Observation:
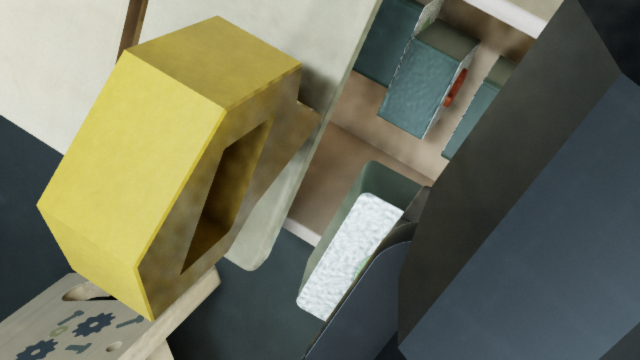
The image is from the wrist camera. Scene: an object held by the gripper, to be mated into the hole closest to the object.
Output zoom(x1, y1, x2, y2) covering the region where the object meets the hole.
zoom(80, 10, 430, 360)
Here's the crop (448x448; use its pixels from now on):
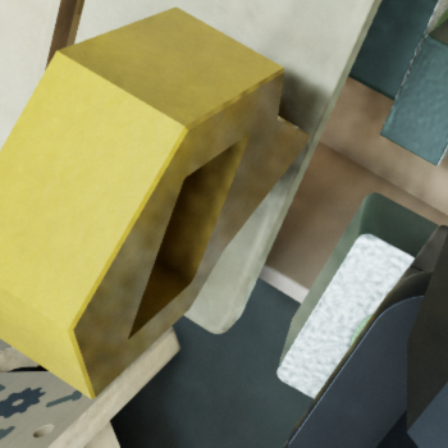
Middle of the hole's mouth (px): (189, 236)
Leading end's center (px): (321, 280)
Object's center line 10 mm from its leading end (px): (365, 303)
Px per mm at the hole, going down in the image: 5.1
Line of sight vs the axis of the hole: 74.6°
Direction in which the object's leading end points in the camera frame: [-0.89, -0.46, -0.07]
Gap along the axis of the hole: 26 mm
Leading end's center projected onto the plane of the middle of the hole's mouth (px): (211, 213)
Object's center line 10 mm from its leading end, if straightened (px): (364, 306)
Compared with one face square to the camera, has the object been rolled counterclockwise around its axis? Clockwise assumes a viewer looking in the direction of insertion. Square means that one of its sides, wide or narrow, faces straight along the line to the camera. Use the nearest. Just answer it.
Yes
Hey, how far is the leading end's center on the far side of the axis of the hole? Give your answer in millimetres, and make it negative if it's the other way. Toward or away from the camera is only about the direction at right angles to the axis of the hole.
5
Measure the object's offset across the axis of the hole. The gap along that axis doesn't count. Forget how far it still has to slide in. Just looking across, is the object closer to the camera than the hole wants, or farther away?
farther away
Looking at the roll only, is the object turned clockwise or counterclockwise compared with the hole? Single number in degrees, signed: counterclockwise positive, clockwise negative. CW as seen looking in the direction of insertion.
-8.5
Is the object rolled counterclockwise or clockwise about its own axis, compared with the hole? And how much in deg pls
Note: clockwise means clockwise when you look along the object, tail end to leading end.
Clockwise, 8.5°
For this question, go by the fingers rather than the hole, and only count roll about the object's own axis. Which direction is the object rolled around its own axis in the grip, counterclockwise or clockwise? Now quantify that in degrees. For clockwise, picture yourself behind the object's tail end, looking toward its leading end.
Clockwise, 9.1°
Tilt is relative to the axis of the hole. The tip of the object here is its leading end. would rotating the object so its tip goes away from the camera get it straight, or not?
yes
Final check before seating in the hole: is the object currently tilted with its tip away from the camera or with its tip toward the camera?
It is tilted with its tip 13.1° toward the camera.
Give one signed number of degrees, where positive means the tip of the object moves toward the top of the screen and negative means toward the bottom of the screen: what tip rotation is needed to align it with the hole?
4.3
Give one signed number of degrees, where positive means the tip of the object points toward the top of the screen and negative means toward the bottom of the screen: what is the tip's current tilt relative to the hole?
-4.3
